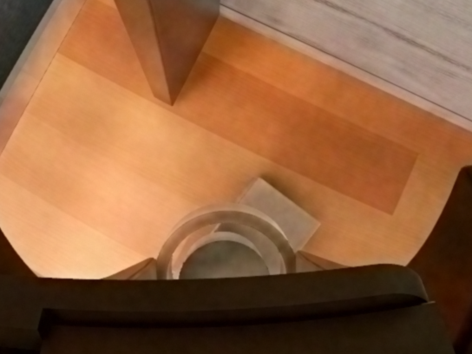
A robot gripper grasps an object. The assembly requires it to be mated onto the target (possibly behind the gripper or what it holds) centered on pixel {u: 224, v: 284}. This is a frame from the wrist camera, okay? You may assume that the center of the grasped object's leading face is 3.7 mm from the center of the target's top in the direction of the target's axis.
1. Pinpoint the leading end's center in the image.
(226, 266)
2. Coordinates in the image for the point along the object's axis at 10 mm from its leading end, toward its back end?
(226, 274)
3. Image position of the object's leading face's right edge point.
(292, 264)
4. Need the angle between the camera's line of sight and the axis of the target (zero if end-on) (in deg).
11.4
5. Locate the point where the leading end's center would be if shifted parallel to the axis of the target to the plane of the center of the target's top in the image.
(225, 264)
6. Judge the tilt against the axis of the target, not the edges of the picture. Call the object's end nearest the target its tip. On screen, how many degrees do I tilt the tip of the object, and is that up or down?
5.8°, down
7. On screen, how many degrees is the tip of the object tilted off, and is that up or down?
5.8°, up
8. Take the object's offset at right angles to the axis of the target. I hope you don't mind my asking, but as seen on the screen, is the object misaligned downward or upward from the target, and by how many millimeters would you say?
Upward, 6.8 mm
